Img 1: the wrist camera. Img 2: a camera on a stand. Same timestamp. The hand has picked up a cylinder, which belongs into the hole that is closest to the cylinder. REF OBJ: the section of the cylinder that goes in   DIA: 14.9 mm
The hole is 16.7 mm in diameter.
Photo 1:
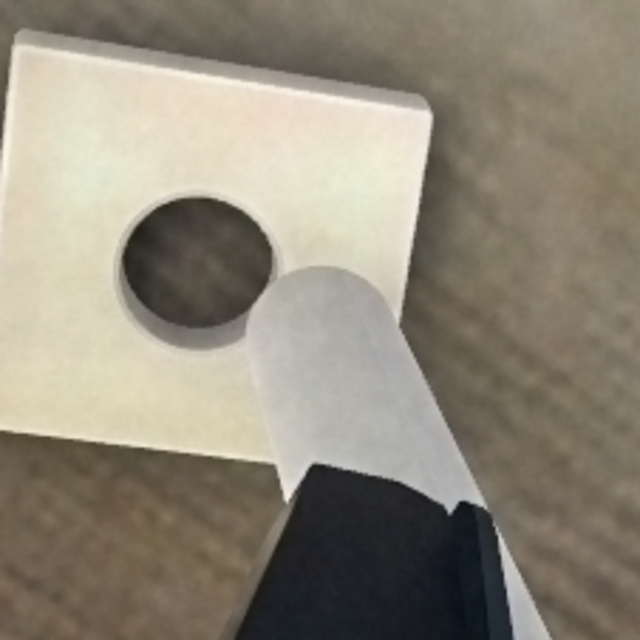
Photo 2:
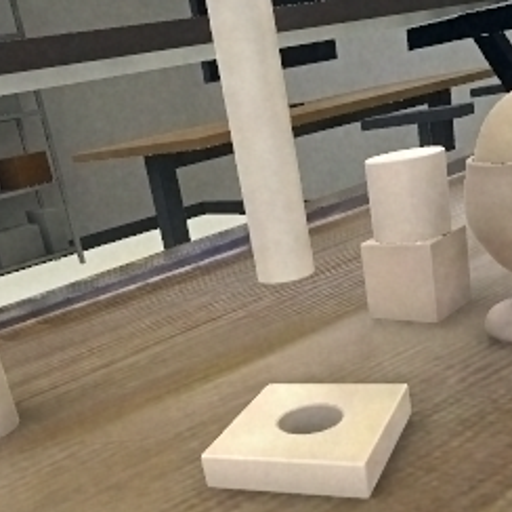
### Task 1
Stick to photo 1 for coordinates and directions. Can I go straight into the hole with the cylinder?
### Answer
Not yet. Move the cylinder 11.1 mm to the left and 2.5 mm toward the bottom of the picture. Then slide it straight in.
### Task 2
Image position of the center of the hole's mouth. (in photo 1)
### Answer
(199, 274)
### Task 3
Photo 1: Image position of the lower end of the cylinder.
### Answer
(321, 339)
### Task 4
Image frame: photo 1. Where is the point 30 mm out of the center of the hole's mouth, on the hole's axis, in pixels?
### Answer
(206, 351)
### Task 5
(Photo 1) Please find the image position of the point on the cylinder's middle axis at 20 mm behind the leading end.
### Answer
(339, 398)
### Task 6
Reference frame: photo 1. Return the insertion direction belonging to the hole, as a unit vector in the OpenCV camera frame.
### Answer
[-0.17, -0.40, 0.90]
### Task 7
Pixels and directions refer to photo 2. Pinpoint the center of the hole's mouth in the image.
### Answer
(310, 418)
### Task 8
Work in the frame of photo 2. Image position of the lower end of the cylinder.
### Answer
(286, 275)
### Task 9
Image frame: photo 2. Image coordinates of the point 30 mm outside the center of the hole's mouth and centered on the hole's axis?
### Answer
(292, 309)
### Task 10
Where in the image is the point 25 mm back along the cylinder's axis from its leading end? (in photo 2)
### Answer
(269, 178)
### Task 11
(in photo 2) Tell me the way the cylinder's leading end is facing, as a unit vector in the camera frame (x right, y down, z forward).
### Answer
[0.20, 0.92, 0.34]
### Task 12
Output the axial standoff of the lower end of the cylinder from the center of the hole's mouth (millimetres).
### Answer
35.9 mm
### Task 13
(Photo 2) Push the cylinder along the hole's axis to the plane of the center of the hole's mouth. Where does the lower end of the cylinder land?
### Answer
(307, 401)
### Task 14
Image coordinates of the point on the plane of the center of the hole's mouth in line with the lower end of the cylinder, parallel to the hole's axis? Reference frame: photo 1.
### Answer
(299, 248)
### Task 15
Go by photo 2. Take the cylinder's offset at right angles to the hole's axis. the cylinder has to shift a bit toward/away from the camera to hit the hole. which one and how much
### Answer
toward, 11.4 mm
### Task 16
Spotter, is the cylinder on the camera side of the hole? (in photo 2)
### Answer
No
